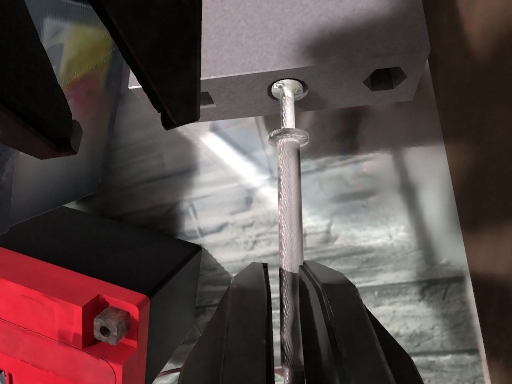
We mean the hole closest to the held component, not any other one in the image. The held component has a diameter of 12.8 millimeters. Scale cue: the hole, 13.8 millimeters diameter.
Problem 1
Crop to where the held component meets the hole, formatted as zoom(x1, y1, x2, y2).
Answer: zoom(150, 40, 370, 260)
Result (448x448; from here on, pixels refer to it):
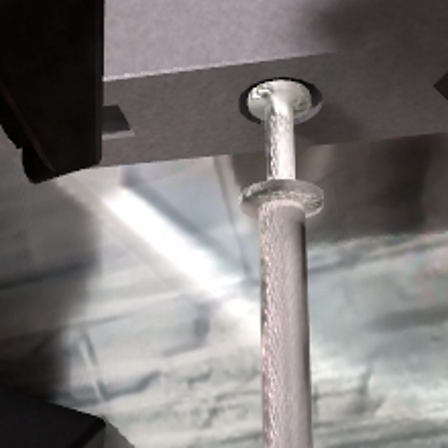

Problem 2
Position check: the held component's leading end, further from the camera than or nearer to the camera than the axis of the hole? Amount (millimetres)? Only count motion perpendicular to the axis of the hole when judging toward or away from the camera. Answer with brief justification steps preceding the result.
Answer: Leading end at (279, 97), hole at (280, 103)
Gap along the axis ≈ 1.1 mm
Pushed straight in, it lands at (279, 91)
Its miss has a component of 11.9 px nearer to the camera
Scale that way ≈ 3.61 px/mm
Offset = 11.9 / 3.61 = 3.3 mm
So: 3.3 mm nearer

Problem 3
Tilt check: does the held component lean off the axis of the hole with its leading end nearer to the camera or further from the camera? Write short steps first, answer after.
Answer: Leading end at (279, 97)
50 mm back along its center line: (286, 409)
If it were straight, that would be at (288, 405)
The difference has a component of 4.4 px further from the camera
At about 1.41 px/mm, that's 4.4 / 1.41 = 3.1 mm
Its back end leans asin(3.1 / 50) = 4° that way, so its leading end points nearer to the camera
So: Nearer

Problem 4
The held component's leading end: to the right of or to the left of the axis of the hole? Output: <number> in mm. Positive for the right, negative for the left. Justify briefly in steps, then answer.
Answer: Leading end at (279, 97), hole at (280, 103)
Gap along the axis ≈ 1.1 mm
Pushed straight in, it lands at (279, 91)
Its miss has a component of 0.9 px to the left
Scale that way ≈ 6.17 px/mm
Offset = 0.9 / 6.17 = 0.1 mm
So: -0.1
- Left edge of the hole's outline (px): (237, 105)
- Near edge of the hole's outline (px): (279, 77)
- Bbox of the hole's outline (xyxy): [238, 77, 322, 126]
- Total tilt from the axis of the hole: 4°
